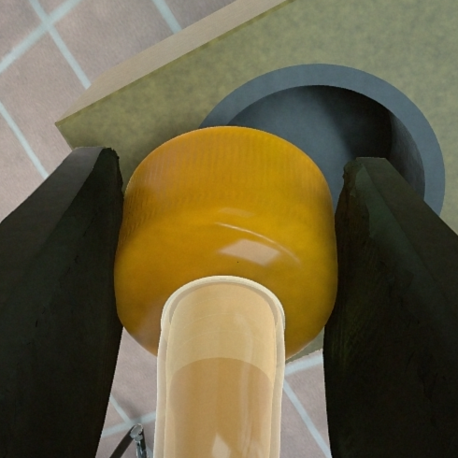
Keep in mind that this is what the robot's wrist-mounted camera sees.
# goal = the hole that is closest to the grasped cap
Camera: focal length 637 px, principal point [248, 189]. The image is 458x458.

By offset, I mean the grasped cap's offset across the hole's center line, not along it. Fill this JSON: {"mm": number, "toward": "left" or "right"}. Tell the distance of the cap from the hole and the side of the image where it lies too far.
{"mm": 13.6, "toward": "left"}

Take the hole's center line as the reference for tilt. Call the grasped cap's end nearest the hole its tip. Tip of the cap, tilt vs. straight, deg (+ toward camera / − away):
12.0°

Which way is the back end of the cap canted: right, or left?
It's canted left.

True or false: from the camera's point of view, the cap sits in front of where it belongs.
True

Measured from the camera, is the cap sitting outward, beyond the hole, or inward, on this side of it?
Inward
